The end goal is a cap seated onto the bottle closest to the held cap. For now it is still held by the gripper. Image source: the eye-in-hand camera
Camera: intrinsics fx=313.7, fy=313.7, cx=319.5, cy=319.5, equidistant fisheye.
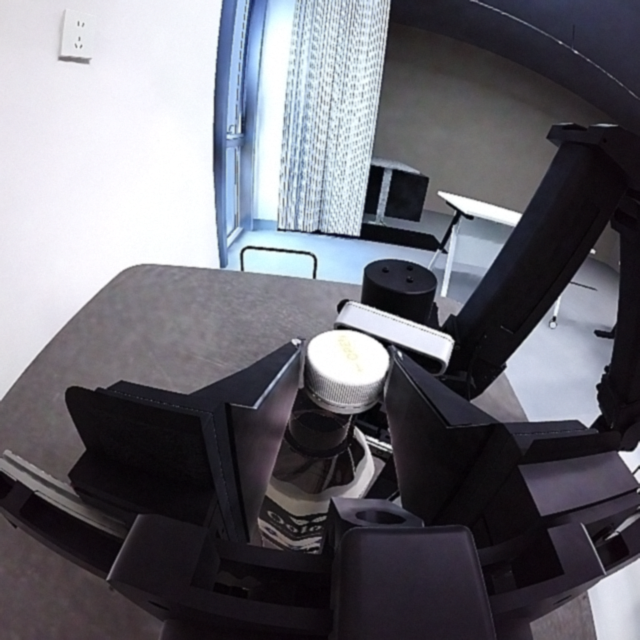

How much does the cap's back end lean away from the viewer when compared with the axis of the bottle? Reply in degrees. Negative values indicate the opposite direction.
2
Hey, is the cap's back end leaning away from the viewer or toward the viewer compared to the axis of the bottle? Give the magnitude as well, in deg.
away, 2°
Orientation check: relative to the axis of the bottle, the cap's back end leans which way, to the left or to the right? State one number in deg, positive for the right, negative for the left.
-1
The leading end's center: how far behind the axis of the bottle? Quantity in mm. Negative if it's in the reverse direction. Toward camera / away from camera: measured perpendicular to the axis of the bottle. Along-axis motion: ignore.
5
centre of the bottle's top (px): [322, 406]
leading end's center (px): [342, 383]
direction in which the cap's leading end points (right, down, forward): [-0.10, 0.83, 0.54]
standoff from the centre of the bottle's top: 9 mm
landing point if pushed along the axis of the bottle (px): [339, 399]
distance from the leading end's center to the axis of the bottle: 8 mm
